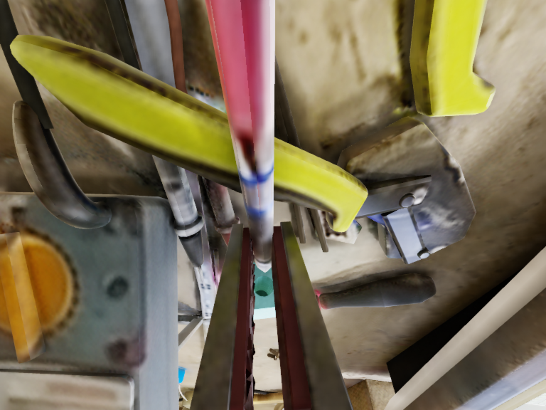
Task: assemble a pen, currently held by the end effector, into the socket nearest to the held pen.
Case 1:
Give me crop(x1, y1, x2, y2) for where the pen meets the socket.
crop(210, 220, 310, 320)
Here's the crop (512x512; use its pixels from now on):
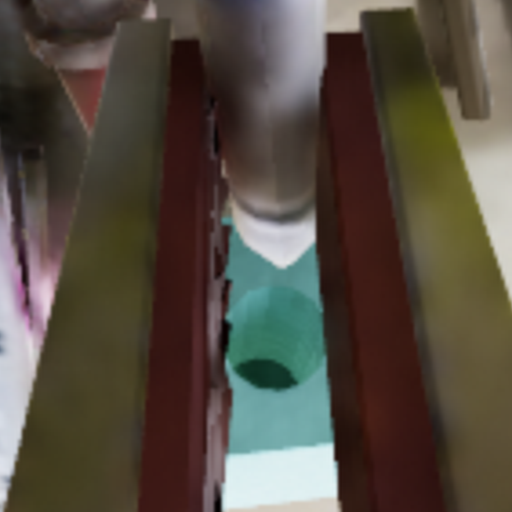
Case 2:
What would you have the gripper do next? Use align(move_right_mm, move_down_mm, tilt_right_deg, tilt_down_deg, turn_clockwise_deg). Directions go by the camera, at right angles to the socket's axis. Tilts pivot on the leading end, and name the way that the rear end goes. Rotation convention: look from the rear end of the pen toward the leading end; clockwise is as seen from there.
align(-0.2, 5.5, 5, 2, 0)
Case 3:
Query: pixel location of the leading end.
(283, 258)
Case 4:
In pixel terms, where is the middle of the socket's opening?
(275, 336)
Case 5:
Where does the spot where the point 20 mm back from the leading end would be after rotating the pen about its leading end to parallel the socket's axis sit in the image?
(300, 179)
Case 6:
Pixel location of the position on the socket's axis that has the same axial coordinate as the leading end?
(279, 321)
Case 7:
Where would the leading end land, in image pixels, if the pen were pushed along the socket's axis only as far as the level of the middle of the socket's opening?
(279, 276)
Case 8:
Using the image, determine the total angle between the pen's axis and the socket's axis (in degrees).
6
